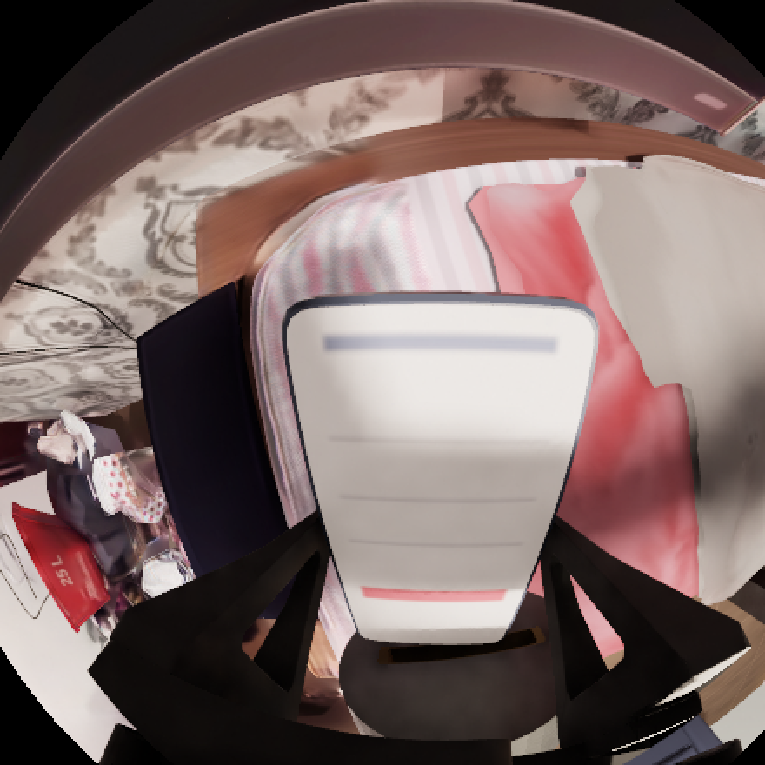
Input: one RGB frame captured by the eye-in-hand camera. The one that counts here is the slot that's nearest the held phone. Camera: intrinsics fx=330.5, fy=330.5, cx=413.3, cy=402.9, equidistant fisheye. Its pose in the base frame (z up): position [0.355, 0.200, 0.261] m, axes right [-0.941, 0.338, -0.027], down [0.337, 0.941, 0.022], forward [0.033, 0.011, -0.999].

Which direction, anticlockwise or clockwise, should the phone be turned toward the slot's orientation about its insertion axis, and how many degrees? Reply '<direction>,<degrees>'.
anticlockwise,4
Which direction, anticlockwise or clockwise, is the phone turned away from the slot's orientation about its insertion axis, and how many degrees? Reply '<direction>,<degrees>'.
clockwise,4
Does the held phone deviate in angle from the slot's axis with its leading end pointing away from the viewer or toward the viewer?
away
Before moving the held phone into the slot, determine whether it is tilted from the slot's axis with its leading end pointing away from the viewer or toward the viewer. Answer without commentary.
away
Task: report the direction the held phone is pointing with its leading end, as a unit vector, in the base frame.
[0.30, 0.86, -0.42]
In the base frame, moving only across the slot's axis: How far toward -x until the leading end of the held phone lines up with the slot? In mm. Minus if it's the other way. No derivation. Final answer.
14.6
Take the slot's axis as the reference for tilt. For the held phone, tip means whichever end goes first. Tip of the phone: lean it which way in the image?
Right
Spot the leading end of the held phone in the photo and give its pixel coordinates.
[431, 637]
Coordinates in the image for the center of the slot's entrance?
[461, 649]
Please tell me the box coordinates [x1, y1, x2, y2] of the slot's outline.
[386, 628, 537, 663]
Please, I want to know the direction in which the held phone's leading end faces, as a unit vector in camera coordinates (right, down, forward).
[0.02, 0.90, 0.44]
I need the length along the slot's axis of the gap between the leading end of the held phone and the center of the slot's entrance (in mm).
10.2 mm
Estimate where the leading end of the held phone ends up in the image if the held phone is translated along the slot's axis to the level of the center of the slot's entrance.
[433, 650]
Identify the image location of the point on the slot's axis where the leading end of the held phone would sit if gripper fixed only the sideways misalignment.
[460, 636]
